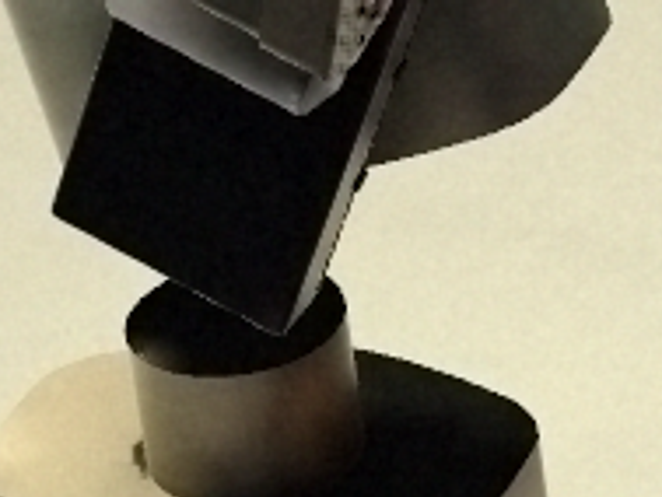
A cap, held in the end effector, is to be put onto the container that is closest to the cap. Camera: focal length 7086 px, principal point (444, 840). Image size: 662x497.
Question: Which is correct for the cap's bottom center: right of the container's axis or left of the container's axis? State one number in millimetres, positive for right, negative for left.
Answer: 10.6
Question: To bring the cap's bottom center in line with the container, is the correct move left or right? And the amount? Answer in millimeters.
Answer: 10.6 mm left
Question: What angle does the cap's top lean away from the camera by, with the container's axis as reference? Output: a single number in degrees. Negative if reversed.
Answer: 6
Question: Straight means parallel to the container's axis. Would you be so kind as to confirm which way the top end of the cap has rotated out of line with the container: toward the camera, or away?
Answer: Away
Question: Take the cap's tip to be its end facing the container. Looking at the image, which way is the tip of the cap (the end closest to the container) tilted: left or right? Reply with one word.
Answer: right
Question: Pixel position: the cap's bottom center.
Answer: (332, 88)
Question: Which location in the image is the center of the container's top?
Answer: (234, 316)
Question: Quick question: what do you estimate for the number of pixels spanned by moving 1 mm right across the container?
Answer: 12.4
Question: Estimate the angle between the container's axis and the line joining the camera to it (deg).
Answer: 59
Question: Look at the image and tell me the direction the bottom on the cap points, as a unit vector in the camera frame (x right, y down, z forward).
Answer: [0.30, 0.82, 0.49]
